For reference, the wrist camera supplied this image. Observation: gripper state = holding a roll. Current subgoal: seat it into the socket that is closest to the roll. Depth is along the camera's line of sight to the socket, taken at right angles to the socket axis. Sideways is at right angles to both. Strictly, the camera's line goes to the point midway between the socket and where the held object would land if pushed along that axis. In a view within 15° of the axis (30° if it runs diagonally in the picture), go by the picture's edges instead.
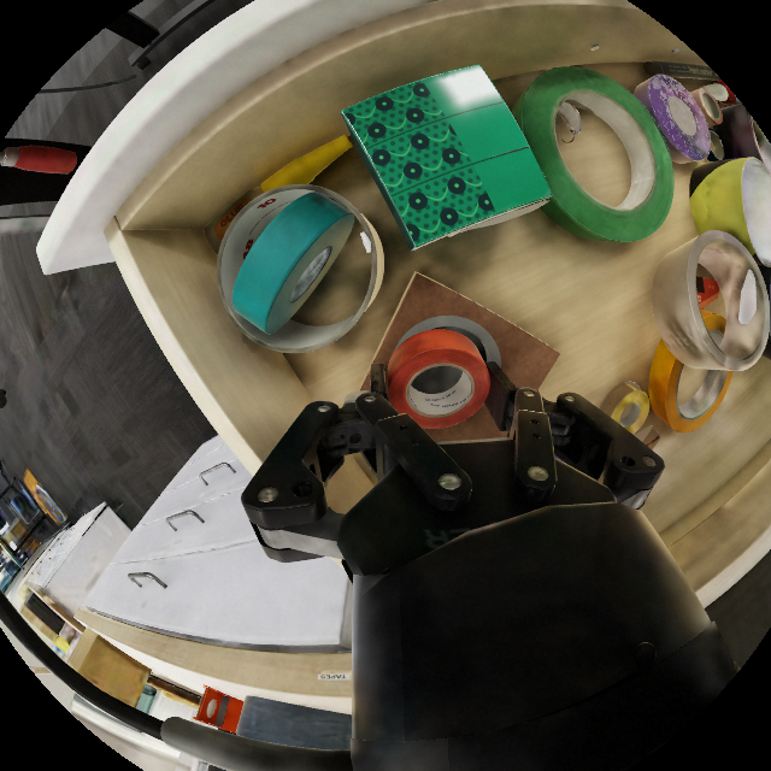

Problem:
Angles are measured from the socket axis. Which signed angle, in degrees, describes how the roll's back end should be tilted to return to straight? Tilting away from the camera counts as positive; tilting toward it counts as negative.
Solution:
-14°
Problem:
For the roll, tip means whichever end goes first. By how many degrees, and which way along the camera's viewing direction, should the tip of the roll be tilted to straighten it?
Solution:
14° away from the camera
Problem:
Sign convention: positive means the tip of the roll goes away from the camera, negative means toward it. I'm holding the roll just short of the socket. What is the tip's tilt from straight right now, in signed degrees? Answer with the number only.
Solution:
-14
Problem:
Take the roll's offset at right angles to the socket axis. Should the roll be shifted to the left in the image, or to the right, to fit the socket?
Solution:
It should be shifted to the right.
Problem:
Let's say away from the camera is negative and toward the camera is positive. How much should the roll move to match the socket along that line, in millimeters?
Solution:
-6.0 mm
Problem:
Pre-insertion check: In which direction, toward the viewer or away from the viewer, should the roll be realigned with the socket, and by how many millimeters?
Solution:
Away from the viewer, 6.0 mm
